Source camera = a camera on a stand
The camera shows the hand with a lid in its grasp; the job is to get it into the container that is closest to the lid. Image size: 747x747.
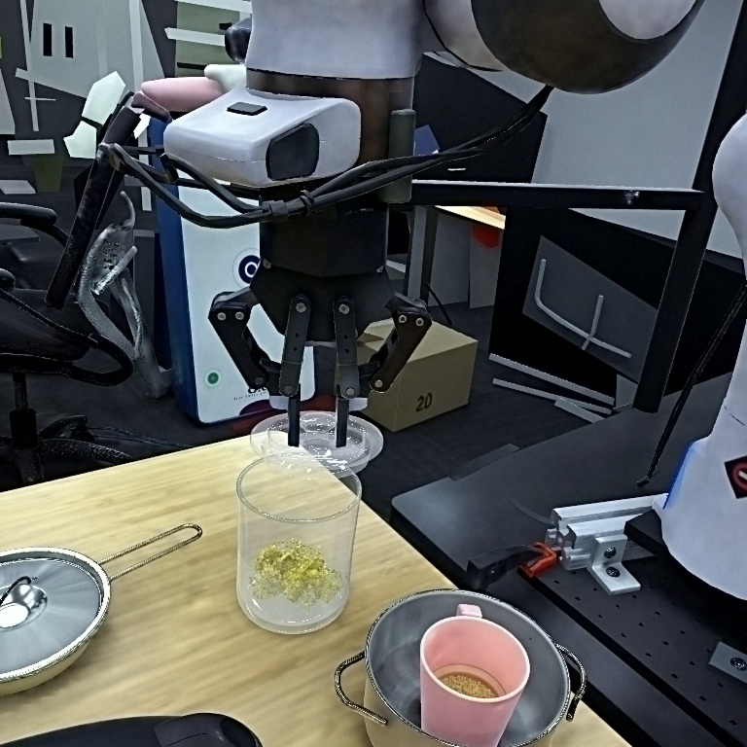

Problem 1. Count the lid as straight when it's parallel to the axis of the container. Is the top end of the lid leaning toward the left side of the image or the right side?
Left side
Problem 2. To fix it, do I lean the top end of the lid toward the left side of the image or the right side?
Right side
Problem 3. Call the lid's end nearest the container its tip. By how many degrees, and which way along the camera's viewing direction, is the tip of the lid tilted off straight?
8° toward the camera
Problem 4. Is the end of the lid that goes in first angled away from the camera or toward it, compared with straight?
toward
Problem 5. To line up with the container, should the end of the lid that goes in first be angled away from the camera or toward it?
away
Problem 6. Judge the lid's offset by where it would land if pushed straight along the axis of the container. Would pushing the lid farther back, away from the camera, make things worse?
No
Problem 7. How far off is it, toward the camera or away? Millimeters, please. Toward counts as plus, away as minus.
+2.9 mm
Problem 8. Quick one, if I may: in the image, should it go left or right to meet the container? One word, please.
left
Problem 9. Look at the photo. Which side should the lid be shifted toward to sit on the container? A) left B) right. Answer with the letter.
A
